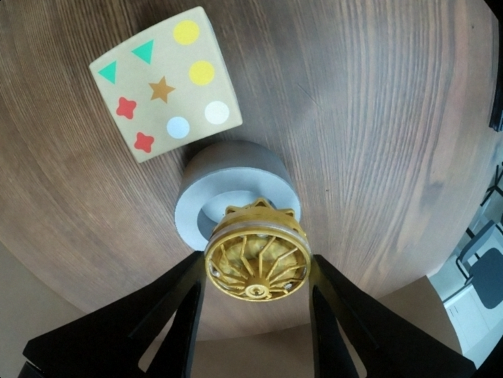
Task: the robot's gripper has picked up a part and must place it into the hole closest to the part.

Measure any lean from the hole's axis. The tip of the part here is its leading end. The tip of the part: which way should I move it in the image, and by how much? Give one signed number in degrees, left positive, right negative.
8°
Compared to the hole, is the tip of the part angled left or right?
Right.
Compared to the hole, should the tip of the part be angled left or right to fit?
Left.
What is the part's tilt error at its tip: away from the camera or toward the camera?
The tip is off by 11° away from the camera.
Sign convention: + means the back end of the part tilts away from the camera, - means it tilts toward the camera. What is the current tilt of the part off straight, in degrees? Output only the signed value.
-11
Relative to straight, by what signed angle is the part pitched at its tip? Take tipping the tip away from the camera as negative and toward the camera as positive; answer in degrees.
-11°
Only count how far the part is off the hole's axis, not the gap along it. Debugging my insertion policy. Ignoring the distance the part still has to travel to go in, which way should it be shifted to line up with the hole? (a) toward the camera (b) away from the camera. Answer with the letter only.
b
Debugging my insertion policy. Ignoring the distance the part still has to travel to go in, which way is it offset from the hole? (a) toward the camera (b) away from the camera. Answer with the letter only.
a
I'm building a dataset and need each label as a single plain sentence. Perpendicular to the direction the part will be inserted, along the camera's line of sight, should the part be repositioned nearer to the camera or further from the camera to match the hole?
It should be repositioned further from the camera.
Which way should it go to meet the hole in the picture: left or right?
Left
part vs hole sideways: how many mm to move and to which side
10.6 mm, left
